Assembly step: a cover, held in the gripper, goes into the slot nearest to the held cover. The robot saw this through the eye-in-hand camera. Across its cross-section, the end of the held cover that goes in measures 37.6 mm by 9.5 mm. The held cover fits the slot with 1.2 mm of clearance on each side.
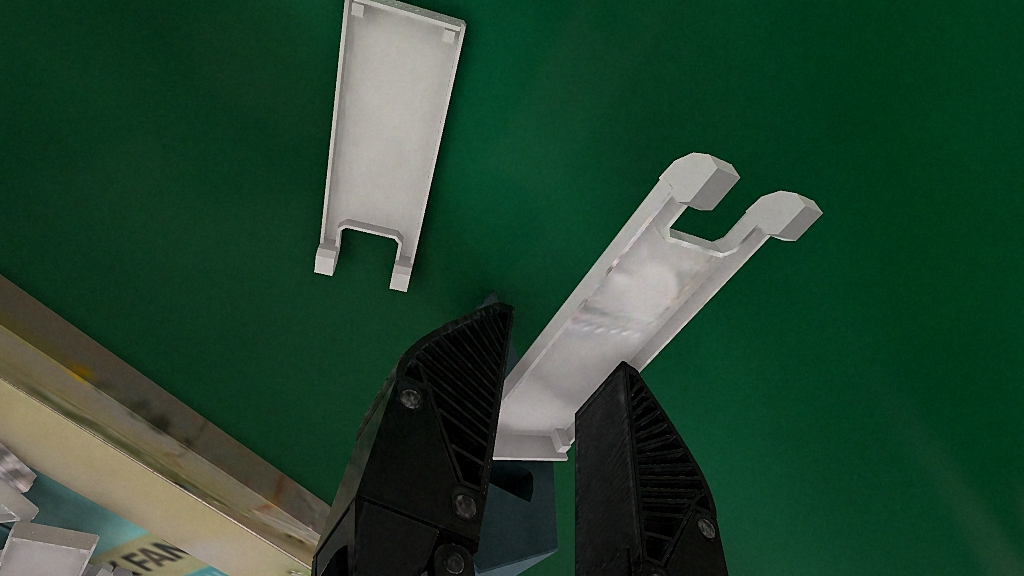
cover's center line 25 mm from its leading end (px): [559, 398]
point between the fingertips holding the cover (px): [564, 366]
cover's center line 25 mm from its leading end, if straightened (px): [572, 405]
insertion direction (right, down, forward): [-0.64, 0.61, 0.47]

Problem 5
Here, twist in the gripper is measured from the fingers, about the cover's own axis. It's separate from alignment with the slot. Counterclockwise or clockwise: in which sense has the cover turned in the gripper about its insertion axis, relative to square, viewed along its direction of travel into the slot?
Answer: Counterclockwise

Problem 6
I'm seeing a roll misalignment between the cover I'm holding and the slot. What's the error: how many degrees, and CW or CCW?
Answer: 19.3° CCW

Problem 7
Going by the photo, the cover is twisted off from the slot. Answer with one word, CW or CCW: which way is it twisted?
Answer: CCW
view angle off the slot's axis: 49.2°

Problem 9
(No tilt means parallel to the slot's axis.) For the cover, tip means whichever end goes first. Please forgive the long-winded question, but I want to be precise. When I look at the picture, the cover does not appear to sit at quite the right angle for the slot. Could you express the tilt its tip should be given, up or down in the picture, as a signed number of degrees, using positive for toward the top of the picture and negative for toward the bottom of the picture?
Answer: +8.5°

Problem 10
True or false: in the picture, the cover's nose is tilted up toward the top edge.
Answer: False
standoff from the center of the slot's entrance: 11.8 mm

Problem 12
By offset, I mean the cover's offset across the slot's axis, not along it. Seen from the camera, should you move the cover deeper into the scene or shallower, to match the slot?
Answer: Shallower
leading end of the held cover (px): [517, 446]

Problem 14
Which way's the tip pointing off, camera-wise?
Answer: Away from the camera.

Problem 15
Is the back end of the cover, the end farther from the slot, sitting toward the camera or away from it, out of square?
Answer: Toward the camera
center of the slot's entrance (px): [485, 464]
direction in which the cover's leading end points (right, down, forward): [-0.48, 0.70, 0.53]
